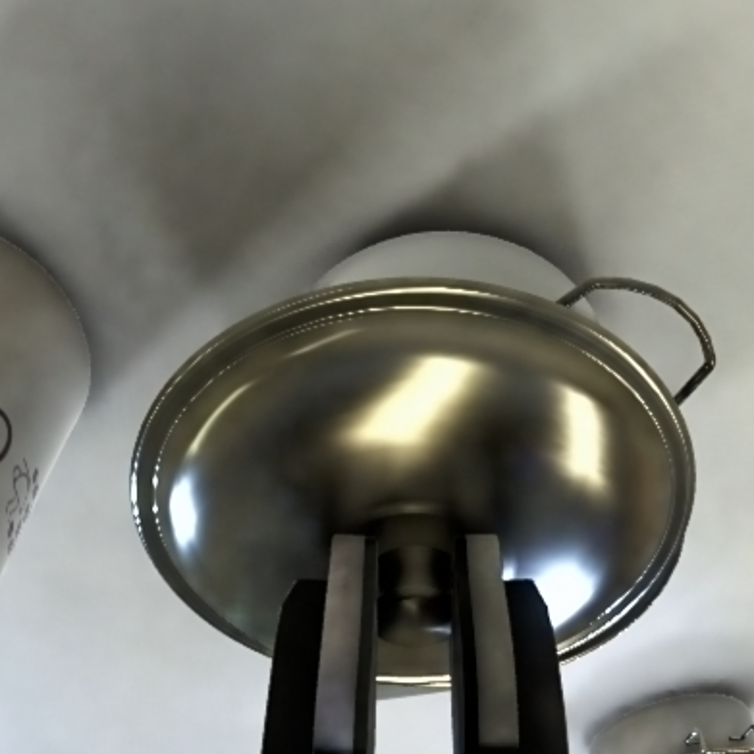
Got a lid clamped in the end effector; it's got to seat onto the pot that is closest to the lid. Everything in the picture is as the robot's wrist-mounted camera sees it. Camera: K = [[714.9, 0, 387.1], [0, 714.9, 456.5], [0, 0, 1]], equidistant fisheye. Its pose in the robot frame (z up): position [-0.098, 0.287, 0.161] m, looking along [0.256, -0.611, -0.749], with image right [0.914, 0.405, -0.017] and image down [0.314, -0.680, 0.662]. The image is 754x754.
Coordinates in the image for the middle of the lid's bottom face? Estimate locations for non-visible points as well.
(413, 535)

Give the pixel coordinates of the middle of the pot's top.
(455, 569)

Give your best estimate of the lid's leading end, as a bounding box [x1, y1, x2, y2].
[132, 278, 693, 680]

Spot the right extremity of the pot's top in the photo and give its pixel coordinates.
(681, 555)

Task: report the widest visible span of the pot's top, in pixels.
466 px

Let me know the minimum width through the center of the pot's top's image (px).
309 px

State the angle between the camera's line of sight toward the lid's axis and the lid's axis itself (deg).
48 degrees

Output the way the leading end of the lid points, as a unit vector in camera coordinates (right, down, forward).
[0.01, -0.66, 0.75]

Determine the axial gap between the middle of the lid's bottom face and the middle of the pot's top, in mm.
10.5 mm

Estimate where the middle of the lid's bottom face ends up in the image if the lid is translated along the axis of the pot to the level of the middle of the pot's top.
(413, 492)

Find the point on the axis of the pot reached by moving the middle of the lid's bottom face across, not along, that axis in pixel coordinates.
(458, 611)

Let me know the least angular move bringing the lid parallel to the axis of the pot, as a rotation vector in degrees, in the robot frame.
[0, -1, 0]

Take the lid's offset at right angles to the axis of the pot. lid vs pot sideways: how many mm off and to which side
7.5 mm, left

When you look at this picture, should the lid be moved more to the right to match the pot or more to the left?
right

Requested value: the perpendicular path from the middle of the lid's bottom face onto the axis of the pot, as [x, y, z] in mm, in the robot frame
[17.1, -16.2, 0.0]

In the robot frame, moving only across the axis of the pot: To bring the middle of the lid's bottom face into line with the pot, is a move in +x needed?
Yes

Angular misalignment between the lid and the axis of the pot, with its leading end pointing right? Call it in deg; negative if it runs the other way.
-1

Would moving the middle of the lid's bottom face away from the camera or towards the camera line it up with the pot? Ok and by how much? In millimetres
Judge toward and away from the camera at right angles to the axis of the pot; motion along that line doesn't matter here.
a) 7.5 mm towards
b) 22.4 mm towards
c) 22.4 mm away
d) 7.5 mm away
c

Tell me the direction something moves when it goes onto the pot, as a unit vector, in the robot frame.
[0.00, 0.00, -1.00]
